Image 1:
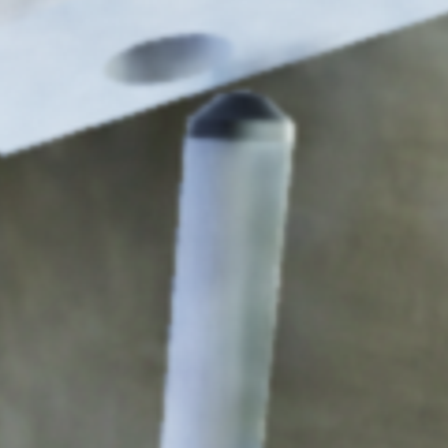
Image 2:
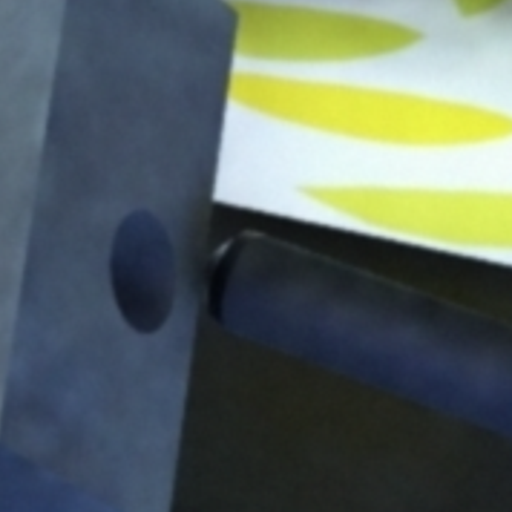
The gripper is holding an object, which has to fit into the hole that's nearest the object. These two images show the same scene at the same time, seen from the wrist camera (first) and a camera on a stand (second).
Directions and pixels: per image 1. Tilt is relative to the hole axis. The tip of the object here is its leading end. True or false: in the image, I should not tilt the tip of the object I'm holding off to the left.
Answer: False

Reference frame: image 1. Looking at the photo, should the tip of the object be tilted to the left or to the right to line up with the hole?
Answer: To the left.

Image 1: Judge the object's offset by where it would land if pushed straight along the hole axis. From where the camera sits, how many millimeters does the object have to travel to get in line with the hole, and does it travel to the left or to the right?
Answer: 5 mm, to the left

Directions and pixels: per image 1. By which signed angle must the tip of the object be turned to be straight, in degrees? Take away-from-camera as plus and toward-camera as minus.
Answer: +19°

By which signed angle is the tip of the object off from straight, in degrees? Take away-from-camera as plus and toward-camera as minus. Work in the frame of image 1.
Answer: -19°

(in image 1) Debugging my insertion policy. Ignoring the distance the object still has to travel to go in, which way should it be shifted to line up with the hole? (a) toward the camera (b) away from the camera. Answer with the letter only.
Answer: a

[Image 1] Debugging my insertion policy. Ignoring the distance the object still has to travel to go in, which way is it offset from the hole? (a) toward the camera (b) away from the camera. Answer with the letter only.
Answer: b
